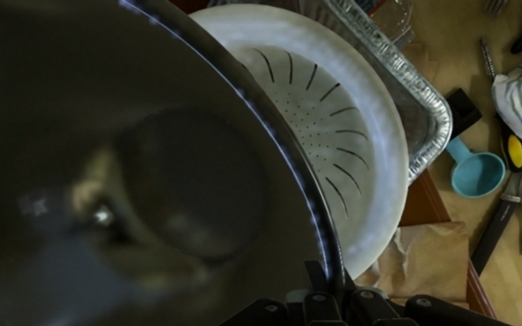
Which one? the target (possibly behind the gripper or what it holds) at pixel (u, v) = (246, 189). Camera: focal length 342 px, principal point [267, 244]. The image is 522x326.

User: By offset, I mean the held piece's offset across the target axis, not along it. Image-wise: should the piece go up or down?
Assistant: Down
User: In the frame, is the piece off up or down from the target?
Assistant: up
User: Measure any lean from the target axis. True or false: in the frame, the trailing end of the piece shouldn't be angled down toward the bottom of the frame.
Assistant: False
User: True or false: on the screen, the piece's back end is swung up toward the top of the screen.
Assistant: True
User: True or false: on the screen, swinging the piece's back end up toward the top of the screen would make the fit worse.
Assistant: True
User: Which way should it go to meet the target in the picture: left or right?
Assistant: Right
